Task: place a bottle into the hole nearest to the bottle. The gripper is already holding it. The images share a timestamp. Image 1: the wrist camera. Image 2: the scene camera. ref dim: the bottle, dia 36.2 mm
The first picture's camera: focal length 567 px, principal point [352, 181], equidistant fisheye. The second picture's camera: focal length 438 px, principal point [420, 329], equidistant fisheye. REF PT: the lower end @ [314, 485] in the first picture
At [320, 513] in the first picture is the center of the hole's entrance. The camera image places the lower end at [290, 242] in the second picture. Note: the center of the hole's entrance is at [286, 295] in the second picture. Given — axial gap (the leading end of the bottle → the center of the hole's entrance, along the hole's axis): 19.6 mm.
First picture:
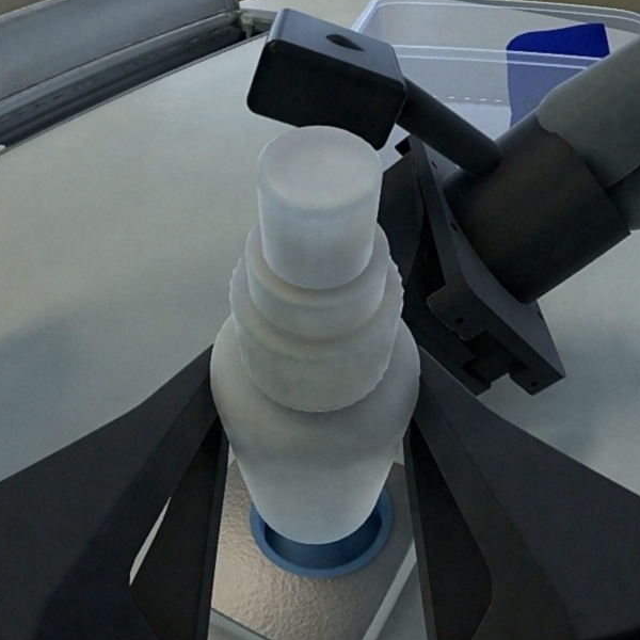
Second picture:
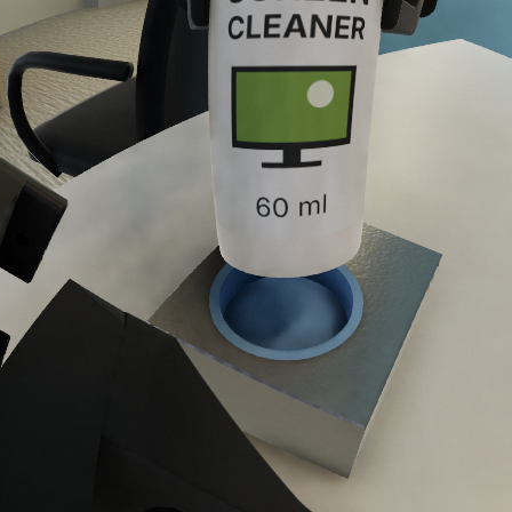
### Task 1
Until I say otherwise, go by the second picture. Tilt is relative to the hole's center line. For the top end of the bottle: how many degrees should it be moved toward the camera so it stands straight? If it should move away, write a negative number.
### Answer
+13°

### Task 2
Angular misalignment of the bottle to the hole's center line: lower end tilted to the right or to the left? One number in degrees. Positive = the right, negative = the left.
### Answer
+5

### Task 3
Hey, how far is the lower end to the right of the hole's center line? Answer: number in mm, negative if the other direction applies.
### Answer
+0.1

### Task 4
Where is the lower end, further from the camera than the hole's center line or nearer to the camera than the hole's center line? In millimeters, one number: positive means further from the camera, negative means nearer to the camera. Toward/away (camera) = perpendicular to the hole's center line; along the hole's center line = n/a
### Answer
0.0

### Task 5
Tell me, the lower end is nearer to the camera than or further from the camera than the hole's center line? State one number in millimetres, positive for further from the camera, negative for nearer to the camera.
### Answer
0.0
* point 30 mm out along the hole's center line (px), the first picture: [311, 467]
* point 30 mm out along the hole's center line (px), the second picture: [292, 208]
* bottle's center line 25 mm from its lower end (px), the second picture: [289, 145]
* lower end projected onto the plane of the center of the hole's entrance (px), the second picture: [286, 295]
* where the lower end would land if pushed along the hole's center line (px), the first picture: [319, 513]

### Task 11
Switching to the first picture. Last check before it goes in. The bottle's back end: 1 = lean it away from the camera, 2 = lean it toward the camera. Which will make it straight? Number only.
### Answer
1
